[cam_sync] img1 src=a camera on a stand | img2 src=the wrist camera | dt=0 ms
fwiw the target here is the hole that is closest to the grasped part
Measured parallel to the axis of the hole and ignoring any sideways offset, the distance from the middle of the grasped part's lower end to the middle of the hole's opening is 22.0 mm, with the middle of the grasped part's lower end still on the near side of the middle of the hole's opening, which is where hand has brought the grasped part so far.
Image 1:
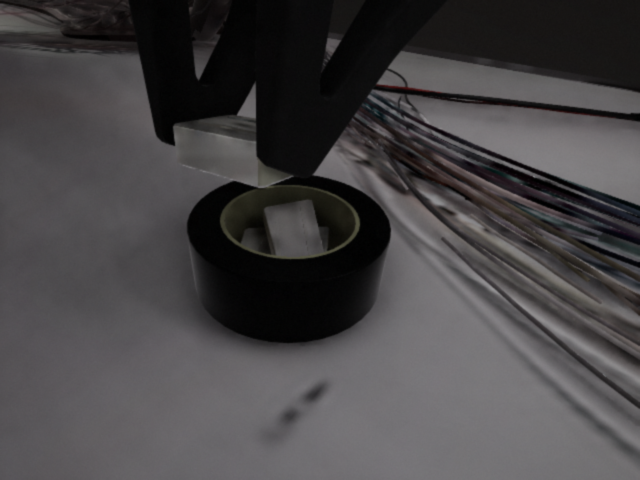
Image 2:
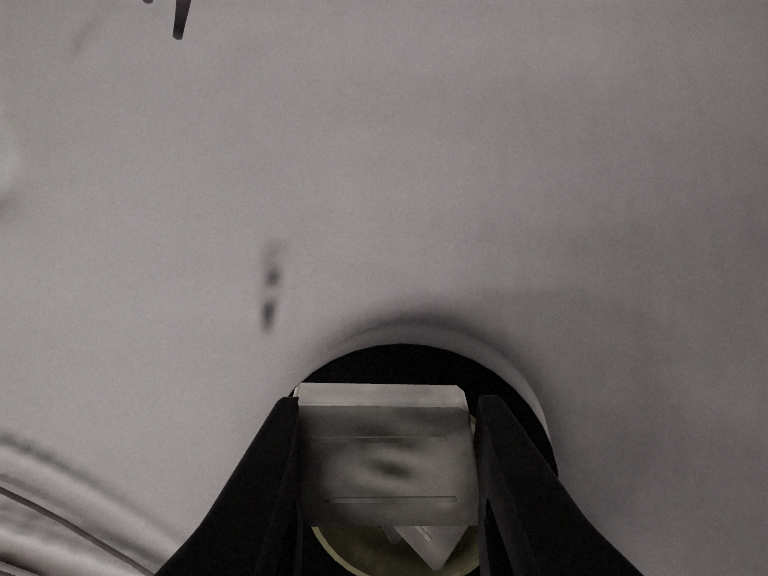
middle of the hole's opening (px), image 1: [291, 216]
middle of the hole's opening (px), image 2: [405, 492]
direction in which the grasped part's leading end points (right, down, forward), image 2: [-0.01, -0.29, 0.96]
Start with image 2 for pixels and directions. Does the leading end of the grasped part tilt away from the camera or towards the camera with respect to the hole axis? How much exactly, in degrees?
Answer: 6 degrees towards
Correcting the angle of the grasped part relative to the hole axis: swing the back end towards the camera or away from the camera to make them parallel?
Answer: towards
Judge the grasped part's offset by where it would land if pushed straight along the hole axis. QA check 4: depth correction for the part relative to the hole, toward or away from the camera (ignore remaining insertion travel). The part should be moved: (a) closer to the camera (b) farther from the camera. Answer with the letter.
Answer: b
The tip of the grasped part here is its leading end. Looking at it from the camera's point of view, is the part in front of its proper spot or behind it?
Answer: front
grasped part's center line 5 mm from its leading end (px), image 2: [389, 455]
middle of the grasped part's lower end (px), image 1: [244, 165]
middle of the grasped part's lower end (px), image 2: [389, 440]
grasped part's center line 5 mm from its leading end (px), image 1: [243, 142]
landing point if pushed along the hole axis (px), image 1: [248, 246]
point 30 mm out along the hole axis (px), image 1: [293, 110]
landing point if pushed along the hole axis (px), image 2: [401, 399]
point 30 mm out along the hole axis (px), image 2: [389, 572]
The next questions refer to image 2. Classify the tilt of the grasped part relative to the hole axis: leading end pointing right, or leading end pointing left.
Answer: left
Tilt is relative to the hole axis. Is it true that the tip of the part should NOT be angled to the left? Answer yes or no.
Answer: yes
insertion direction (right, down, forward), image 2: [0.11, -0.16, 0.98]
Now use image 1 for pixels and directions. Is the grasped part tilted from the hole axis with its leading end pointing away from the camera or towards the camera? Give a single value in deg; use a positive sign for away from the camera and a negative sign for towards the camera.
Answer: -10
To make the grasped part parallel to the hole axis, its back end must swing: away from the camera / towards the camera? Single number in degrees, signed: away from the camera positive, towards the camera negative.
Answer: -10
